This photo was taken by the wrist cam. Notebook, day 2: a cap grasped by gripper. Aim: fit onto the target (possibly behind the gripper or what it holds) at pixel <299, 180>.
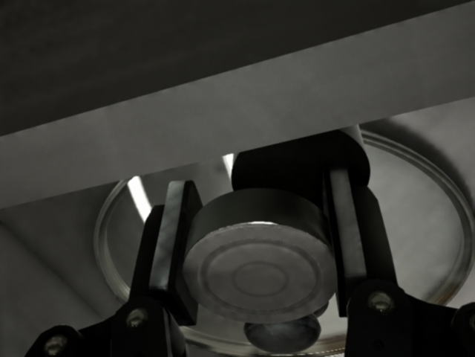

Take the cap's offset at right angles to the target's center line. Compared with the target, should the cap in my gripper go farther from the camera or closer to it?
It should go closer to the camera.
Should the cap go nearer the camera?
Yes
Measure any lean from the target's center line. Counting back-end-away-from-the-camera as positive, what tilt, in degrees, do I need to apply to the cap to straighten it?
2 degrees
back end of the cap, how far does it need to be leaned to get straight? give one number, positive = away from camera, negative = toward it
+2°
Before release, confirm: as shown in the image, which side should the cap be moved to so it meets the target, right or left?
Right
